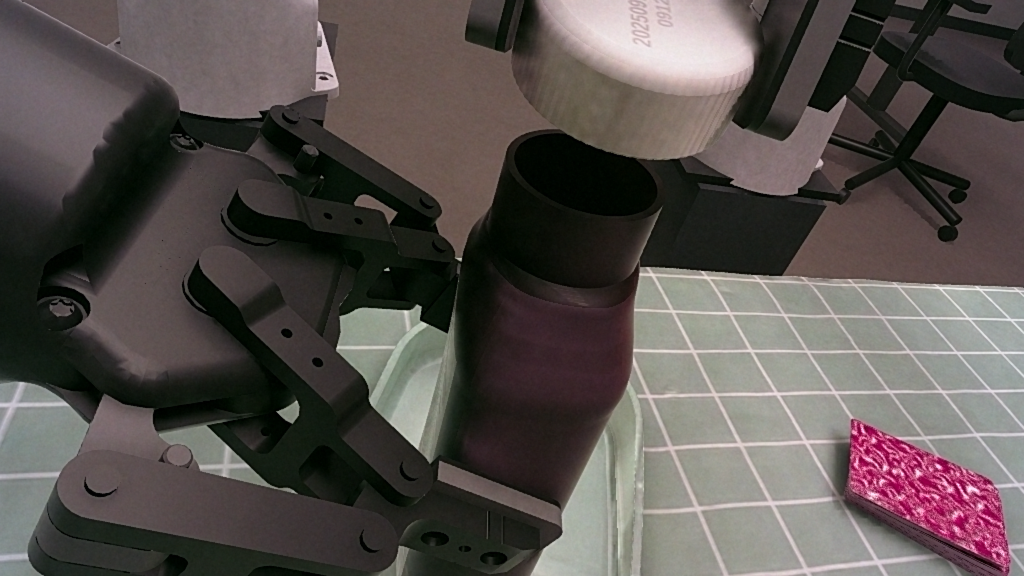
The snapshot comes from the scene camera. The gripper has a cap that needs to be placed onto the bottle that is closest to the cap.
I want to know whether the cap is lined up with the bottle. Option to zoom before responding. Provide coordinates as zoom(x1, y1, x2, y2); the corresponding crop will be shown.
zoom(350, 0, 800, 450)
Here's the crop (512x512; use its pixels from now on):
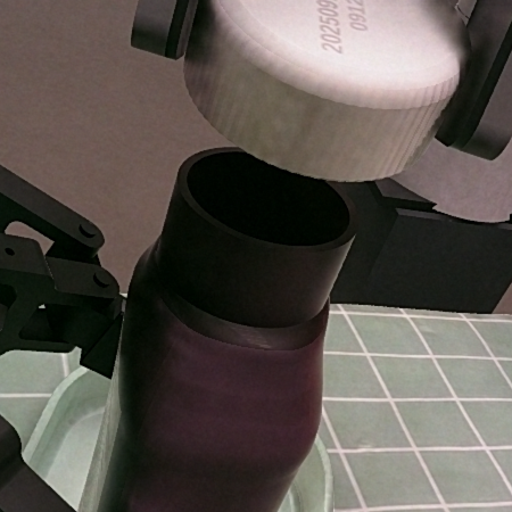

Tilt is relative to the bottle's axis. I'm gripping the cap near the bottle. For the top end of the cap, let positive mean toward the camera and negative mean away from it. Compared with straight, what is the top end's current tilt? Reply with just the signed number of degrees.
12

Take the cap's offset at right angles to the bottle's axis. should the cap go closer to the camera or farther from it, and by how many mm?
farther from the camera, 5 mm

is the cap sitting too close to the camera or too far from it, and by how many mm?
too close to the camera, 5 mm

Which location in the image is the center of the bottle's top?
(269, 194)

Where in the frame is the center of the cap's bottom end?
(308, 93)

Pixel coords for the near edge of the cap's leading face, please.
(280, 170)

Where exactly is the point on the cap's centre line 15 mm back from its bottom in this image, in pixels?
(341, 8)

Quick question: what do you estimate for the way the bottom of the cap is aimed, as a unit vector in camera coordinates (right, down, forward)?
[-0.20, 0.59, 0.78]

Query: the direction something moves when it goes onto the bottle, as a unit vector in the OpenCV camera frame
[-0.23, 0.74, 0.64]

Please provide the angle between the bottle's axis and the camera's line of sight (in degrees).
62°

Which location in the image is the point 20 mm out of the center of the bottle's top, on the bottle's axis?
(304, 94)

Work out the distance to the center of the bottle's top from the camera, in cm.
14.6 cm

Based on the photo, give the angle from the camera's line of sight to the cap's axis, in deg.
57°

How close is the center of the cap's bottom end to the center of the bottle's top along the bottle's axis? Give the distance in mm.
22 mm

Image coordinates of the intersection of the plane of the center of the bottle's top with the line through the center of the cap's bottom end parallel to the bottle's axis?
(267, 208)
